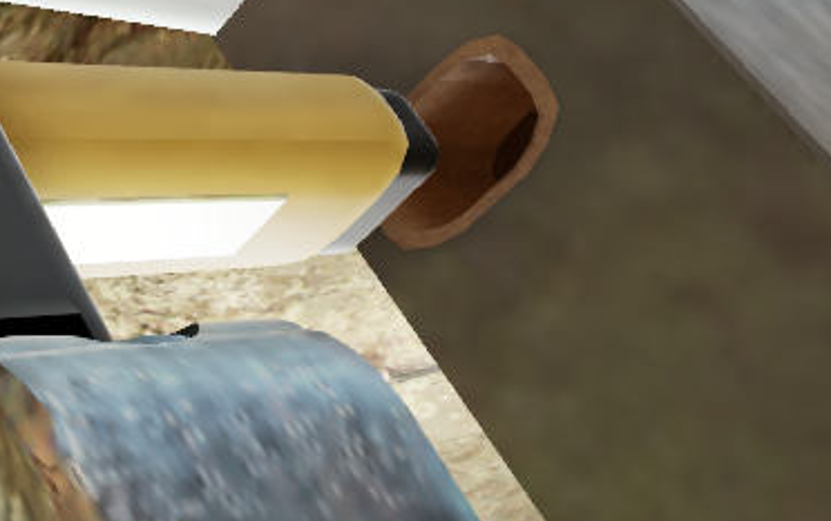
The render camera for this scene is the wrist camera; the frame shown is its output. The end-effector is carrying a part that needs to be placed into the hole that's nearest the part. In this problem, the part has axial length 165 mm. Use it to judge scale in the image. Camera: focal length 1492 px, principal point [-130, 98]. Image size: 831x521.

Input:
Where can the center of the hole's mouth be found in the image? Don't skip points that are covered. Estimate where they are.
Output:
[451, 146]

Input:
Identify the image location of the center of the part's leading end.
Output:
[377, 172]

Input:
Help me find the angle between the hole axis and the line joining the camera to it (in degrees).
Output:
34.1

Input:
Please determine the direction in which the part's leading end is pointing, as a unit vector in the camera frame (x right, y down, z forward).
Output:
[0.83, 0.02, 0.55]

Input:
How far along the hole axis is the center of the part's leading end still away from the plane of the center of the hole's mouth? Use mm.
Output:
16 mm

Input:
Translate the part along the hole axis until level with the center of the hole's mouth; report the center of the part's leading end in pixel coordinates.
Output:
[505, 168]

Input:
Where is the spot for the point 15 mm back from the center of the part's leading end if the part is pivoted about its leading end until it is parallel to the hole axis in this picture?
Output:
[232, 176]

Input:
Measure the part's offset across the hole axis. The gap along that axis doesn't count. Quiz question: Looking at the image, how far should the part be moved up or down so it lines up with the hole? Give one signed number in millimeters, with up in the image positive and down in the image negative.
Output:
+2 mm

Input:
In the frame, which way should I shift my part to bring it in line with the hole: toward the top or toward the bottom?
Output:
top

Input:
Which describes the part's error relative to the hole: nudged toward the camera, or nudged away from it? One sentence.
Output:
It's nudged toward the camera.

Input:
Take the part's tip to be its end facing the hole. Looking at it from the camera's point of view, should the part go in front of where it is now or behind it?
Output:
behind

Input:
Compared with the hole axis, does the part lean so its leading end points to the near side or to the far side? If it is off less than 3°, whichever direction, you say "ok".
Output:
ok
